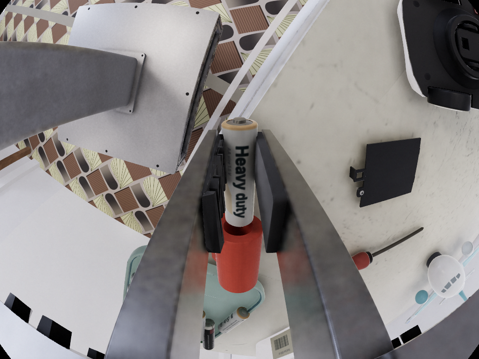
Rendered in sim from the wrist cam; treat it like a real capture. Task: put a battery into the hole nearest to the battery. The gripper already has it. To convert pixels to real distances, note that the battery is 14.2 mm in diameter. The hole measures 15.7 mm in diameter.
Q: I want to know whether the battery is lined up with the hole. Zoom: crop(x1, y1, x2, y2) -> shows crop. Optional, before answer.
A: crop(160, 80, 340, 260)
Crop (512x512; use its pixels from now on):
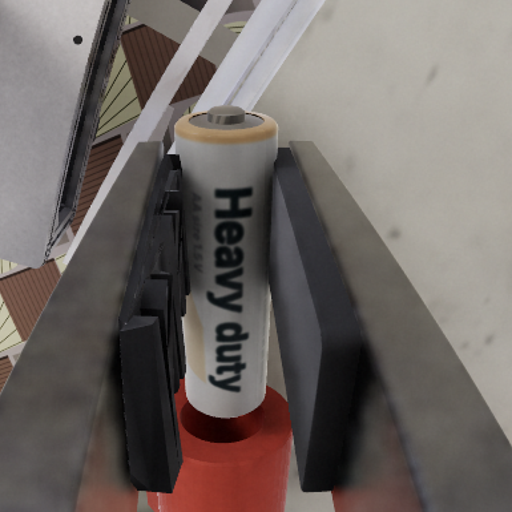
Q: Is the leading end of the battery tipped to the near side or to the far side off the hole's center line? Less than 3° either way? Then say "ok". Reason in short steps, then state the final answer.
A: If it were straight, the battery would be seen about 53° from end-on
It's seen about 48° from end-on
Its back end leans 53 - 48 = 5° to the near side, so its leading end points to the far side
Answer: far side
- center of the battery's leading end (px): (225, 393)
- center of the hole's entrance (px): (222, 415)
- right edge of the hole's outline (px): (265, 415)
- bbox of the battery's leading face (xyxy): [186, 368, 265, 421]
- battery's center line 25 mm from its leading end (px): (225, 271)
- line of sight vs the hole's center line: 51°
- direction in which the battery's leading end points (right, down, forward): [0.00, 0.86, 0.51]
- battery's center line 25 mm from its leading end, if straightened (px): (227, 265)
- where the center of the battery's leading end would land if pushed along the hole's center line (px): (225, 415)
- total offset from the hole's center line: 0.6 mm
